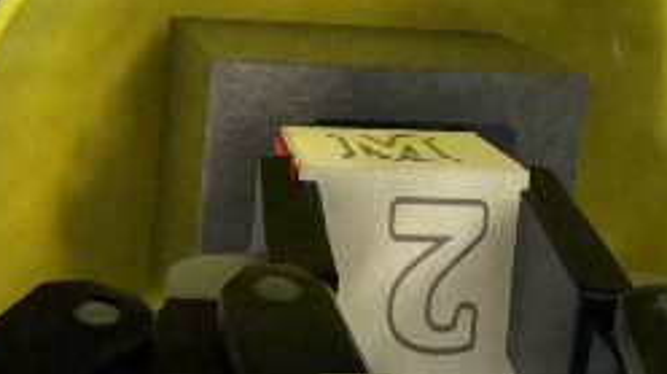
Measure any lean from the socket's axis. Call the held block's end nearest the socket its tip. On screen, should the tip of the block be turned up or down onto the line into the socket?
up
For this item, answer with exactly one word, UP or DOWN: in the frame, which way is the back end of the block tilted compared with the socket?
UP
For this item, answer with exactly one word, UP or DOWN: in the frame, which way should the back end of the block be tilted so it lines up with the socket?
DOWN
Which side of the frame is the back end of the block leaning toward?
Left
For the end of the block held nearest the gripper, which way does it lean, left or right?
left
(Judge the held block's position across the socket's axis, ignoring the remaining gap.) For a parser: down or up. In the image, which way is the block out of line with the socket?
up
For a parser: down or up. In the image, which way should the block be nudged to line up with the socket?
down
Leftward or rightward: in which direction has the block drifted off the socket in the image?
Leftward
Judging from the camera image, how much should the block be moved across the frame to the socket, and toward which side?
10 mm toward the right
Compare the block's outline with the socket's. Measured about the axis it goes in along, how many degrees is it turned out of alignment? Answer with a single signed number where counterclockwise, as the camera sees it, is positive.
+2.3 degrees
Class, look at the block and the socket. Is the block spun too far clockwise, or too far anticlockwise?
anticlockwise
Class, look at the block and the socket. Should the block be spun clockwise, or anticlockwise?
clockwise
